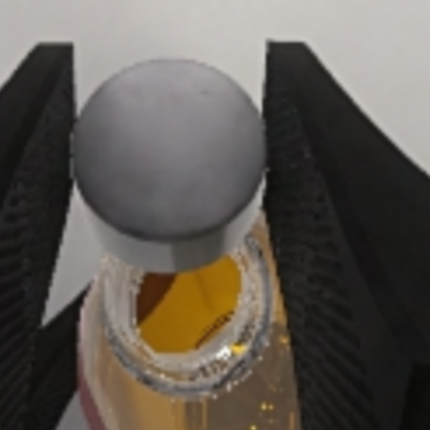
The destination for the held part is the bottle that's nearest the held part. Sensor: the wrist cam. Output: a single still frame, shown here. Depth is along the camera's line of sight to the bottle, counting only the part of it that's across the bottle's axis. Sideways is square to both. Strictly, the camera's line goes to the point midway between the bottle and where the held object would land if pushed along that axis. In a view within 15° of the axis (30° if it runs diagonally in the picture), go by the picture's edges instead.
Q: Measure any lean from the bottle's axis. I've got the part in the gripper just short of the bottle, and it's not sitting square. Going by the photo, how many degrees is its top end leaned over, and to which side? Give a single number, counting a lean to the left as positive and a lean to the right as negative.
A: -11°
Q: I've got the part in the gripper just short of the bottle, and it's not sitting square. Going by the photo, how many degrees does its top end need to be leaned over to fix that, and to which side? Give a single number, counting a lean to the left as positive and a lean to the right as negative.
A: 11°
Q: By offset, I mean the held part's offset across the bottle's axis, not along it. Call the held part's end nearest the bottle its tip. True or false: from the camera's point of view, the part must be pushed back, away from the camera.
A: False
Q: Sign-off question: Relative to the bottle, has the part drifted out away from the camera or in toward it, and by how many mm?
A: Out away from the camera, 10.3 mm
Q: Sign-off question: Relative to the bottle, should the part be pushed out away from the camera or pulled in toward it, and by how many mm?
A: In toward the camera, 10.3 mm
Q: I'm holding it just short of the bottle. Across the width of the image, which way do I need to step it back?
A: To the left.
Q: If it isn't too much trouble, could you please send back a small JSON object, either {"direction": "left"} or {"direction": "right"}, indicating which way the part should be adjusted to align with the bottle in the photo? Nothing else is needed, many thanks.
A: {"direction": "left"}
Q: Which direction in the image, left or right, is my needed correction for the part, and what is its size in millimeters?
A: Left, 6.8 mm
